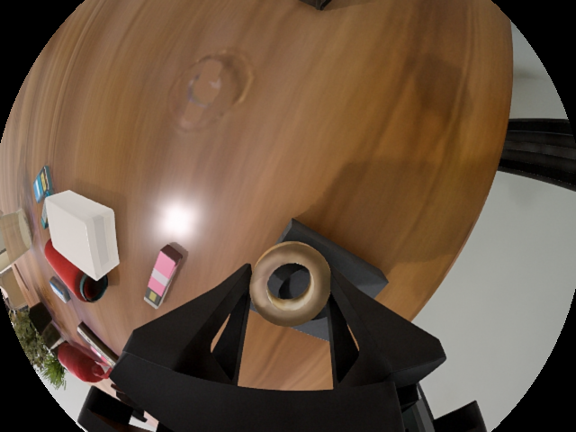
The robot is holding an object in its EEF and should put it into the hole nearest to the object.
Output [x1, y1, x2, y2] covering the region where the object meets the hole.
[180, 140, 420, 380]
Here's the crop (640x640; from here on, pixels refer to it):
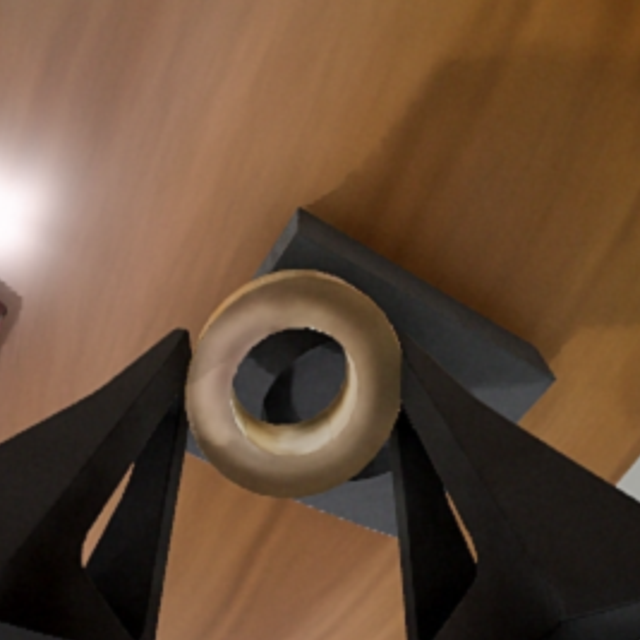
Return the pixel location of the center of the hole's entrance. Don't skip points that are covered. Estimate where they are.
[353, 416]
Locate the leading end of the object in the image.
[288, 370]
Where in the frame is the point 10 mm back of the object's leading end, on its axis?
[286, 382]
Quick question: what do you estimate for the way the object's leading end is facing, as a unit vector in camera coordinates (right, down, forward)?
[0.03, 0.07, 1.00]
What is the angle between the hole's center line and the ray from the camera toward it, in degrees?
39.9
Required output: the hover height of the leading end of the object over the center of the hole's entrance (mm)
11.5
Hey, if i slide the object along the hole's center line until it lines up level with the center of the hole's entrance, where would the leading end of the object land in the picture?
[289, 343]
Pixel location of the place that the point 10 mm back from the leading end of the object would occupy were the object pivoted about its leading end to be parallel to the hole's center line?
[286, 398]
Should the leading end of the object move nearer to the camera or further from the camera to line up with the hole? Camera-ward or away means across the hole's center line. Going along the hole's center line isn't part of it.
further
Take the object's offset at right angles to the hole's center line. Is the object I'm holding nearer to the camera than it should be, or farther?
It's nearer than it should be.
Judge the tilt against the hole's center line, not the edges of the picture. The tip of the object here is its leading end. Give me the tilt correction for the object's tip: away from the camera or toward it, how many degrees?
Toward the camera, 21.2°
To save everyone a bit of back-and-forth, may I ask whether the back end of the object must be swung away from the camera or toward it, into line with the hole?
Away
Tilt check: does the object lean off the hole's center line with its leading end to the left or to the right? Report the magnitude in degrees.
1.6° left
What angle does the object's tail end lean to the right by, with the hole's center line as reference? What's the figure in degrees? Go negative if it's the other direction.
1.6
